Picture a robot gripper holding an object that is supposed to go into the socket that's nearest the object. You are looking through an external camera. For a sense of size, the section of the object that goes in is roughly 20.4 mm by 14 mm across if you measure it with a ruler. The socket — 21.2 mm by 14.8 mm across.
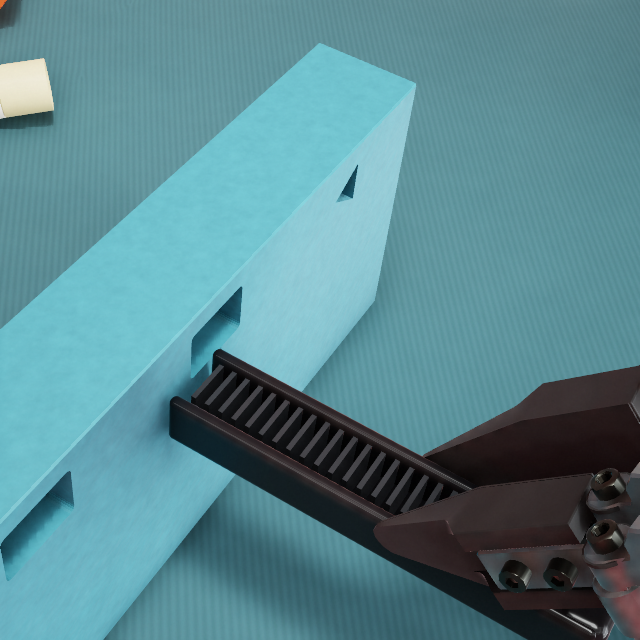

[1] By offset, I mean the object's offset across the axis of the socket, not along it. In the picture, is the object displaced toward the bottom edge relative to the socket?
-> Yes
